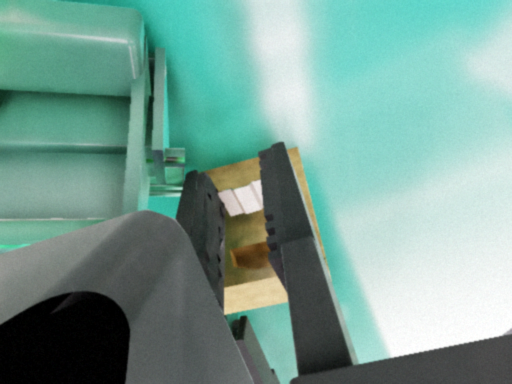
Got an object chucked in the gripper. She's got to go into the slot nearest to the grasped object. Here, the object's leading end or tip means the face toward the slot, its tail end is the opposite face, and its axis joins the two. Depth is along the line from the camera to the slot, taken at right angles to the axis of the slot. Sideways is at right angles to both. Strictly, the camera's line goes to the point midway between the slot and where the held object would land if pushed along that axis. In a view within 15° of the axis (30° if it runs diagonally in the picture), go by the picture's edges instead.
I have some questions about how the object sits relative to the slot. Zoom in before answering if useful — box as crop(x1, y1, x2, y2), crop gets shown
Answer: crop(190, 140, 340, 290)
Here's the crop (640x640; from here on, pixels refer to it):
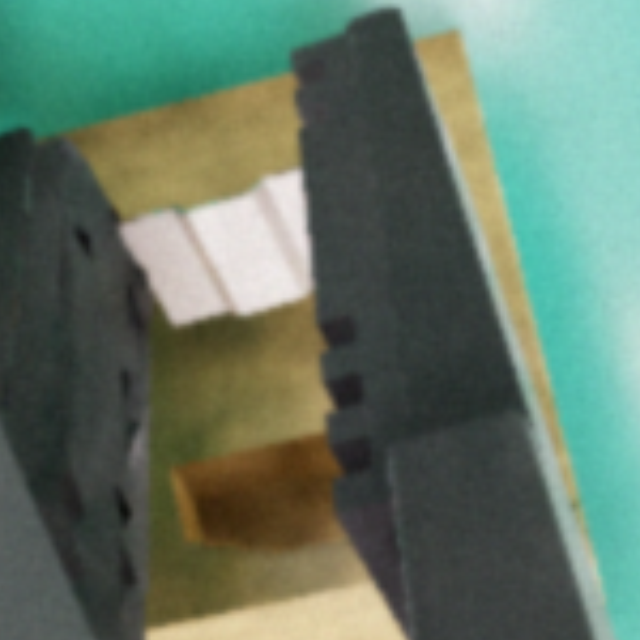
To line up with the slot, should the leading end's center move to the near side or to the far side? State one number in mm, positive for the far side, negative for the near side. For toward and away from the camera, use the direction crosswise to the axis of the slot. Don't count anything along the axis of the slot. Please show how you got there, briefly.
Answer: Leading end at [281, 288], slot at [323, 486]
Gap along the axis ≈ 12.5 mm
Pushed straight in, it lands at [322, 373]
Its miss has a component of 100.4 px to the far side
Scale that way ≈ 11.65 px/mm
Offset = 100.4 / 11.65 = 8.6 mm
Answer: -8.6
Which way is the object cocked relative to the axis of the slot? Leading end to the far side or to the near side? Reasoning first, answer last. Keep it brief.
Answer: Leading end at [281, 288]
10 mm back along its center line: [229, 187]
If it were straight, that would be at [243, 208]
The difference has a component of 27.7 px to the far side
At about 11.82 px/mm, that's 27.7 / 11.82 = 2.3 mm
Its tail end leans asin(2.3 / 10) = 13° that way, so its leading end points to the near side
Answer: Near side
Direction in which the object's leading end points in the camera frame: [0.34, 0.70, 0.63]
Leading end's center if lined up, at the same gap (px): [280, 407]
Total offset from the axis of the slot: 9.4 mm
